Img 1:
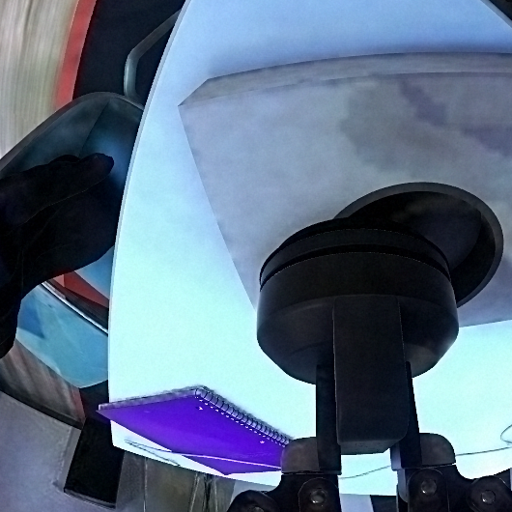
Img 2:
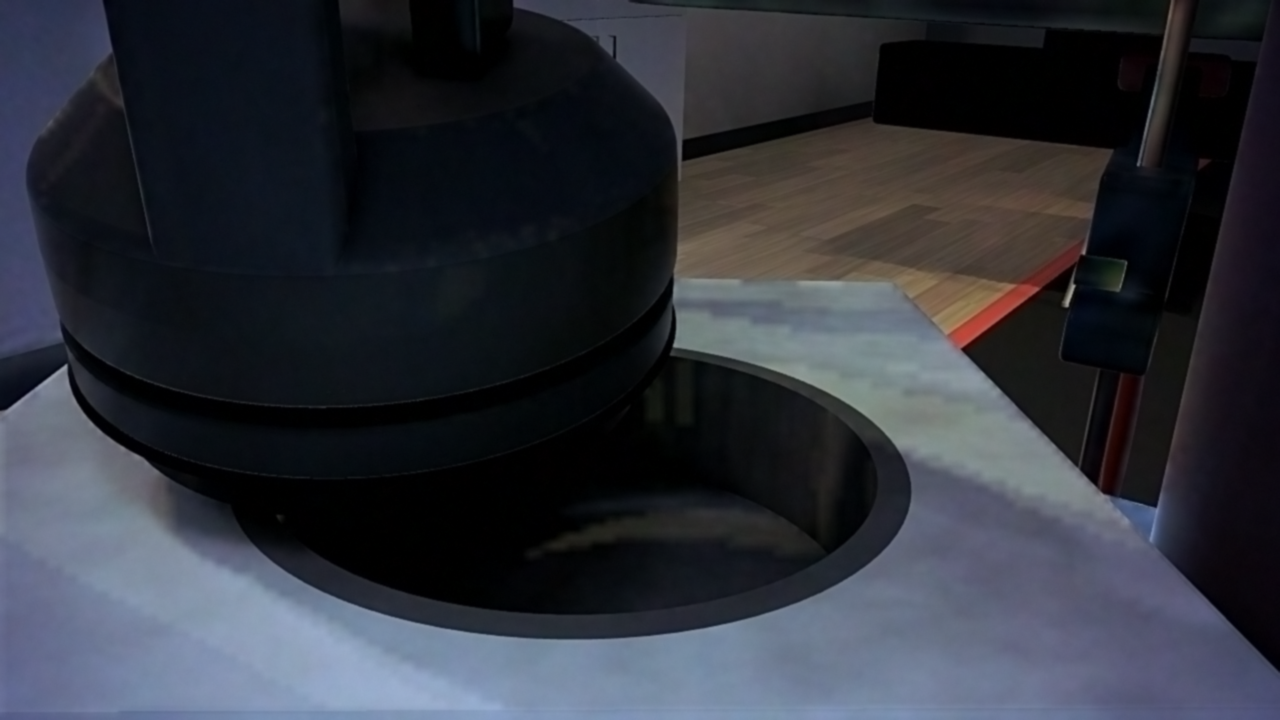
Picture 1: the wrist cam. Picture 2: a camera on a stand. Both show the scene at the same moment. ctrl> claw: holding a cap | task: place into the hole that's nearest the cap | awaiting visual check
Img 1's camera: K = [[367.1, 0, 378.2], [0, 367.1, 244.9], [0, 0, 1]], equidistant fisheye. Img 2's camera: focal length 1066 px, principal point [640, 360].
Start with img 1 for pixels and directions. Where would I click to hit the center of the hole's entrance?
[411, 265]
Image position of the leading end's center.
[354, 272]
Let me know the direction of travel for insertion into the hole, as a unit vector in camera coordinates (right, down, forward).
[-0.09, -0.66, 0.75]
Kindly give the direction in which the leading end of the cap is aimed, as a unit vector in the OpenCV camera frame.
[-0.09, -0.79, 0.61]
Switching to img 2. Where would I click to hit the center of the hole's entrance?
[576, 446]
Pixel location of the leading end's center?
[392, 357]
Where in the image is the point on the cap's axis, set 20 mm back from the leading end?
[378, 224]
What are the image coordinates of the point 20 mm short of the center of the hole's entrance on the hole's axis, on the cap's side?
[579, 305]
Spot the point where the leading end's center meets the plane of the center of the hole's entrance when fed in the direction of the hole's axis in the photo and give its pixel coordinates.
[395, 419]
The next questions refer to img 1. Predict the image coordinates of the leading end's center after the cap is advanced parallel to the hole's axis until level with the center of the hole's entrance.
[353, 257]
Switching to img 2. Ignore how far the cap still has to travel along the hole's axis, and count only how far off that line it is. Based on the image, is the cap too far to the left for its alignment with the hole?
Yes
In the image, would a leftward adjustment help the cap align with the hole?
No
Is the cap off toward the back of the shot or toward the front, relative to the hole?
Toward the back
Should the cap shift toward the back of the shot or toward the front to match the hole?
Toward the front
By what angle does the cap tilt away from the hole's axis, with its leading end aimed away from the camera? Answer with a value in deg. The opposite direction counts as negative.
11
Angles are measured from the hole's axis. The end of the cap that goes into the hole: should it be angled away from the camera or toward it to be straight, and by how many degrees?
Toward the camera, 11°
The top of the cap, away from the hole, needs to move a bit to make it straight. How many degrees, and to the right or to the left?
2° to the right
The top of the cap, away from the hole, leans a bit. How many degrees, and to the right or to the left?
2° to the left
